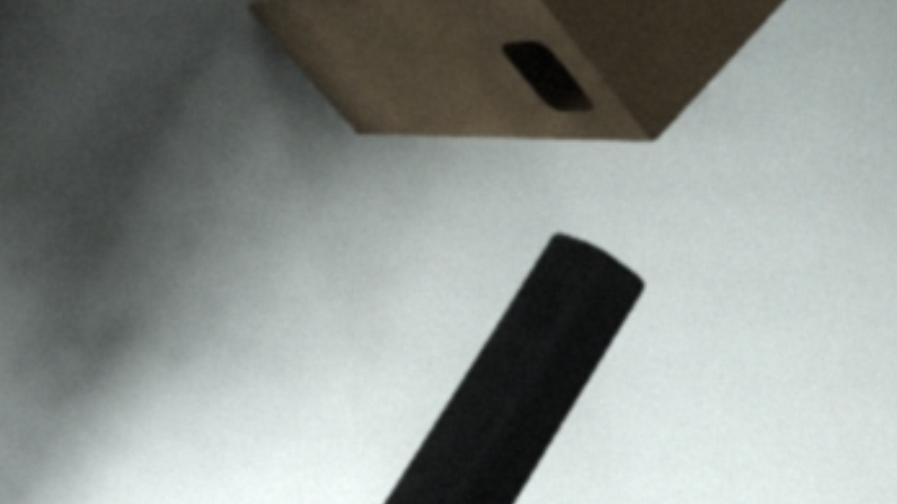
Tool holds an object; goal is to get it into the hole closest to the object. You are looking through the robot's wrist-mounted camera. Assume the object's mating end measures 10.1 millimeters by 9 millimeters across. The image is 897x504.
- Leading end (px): x=602, y=255
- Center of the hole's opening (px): x=547, y=77
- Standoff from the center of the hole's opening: 1.1 cm
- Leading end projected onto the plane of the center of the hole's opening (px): x=666, y=185
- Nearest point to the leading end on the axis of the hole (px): x=481, y=144
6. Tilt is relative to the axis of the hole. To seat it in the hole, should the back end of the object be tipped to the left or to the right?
left
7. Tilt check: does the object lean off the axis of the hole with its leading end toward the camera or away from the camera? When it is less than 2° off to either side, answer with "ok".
Toward
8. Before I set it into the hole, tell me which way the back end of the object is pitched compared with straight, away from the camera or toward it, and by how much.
Away from the camera by 10°
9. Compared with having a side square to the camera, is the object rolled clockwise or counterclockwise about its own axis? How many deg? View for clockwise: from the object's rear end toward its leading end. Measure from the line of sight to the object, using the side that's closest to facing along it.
33° clockwise
